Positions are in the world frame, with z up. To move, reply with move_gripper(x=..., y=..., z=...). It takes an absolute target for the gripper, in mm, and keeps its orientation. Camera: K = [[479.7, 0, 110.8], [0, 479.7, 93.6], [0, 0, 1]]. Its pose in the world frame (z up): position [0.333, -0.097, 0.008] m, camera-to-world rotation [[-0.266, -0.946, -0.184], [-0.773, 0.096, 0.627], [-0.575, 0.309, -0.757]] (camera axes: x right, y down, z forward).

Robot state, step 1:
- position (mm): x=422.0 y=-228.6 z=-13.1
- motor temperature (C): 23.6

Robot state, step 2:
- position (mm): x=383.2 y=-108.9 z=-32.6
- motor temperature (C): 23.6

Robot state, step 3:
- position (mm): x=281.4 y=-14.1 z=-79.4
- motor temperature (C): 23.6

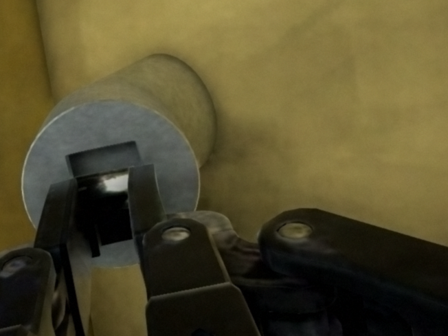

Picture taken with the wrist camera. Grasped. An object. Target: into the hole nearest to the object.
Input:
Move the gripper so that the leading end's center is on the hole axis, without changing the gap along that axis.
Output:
move_gripper(x=281.3, y=-13.6, z=-79.0)
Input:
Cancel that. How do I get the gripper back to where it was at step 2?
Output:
move_gripper(x=383.2, y=-108.9, z=-32.6)
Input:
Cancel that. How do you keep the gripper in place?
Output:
move_gripper(x=281.4, y=-14.1, z=-79.4)
